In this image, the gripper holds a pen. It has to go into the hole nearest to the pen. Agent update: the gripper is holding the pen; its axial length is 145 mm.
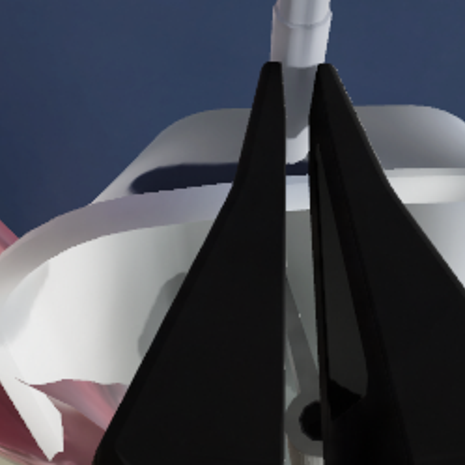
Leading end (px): (287, 149)
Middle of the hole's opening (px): (320, 420)
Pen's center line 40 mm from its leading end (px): (301, 18)
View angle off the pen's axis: 37°
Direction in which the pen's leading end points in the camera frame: [-0.06, 0.66, 0.75]
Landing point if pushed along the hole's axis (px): (320, 412)
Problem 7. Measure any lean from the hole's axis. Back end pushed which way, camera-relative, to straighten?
Away from the camera.
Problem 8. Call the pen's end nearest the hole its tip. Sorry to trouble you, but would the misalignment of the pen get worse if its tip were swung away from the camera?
Yes
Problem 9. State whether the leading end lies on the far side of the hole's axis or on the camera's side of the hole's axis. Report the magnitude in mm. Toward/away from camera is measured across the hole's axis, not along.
Far side, 2.4 mm
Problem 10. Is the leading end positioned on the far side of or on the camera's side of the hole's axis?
Far side
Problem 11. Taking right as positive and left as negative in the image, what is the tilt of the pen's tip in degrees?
-8°
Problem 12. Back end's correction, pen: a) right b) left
b
